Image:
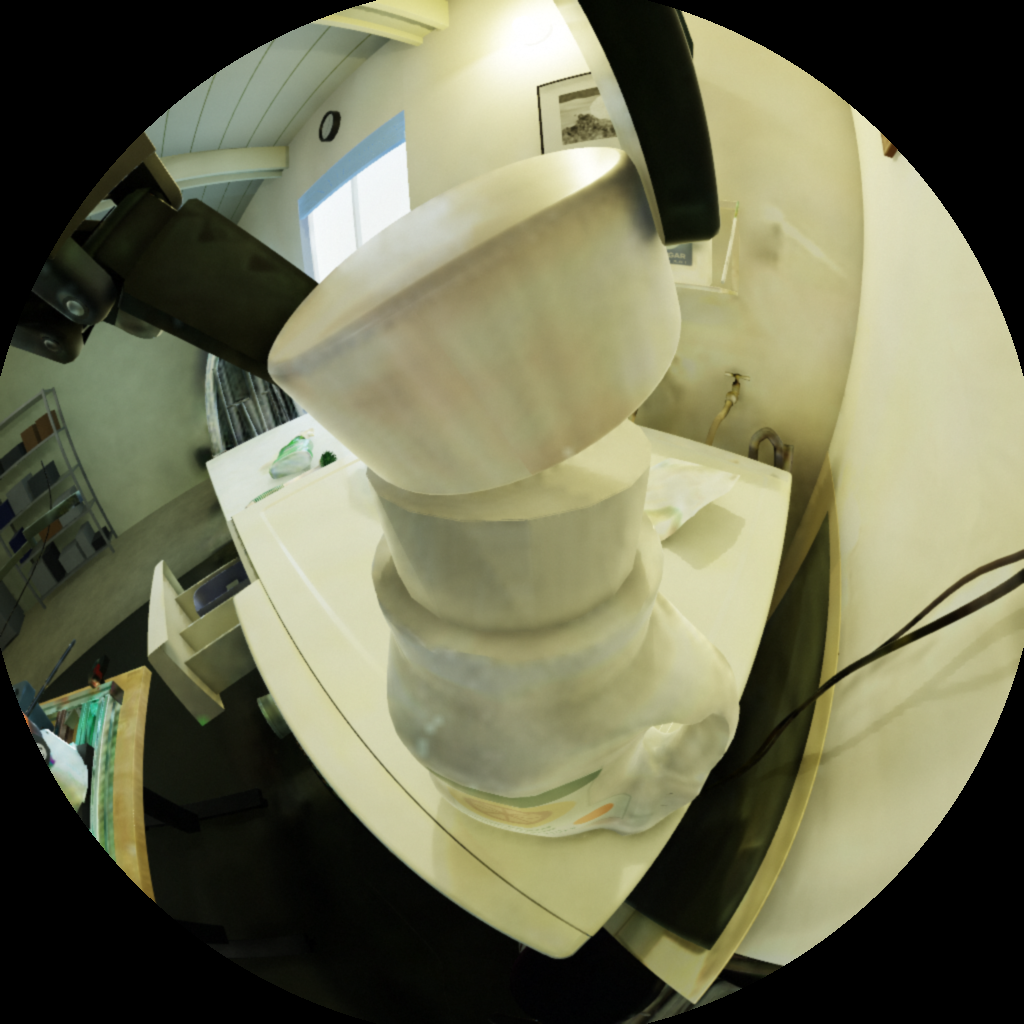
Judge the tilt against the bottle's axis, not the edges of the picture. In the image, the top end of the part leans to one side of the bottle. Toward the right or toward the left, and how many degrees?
Toward the left, 22°
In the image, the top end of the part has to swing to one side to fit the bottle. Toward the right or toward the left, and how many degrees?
Toward the right, 22°
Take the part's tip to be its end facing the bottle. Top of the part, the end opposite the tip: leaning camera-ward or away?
Camera-ward
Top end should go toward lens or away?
away
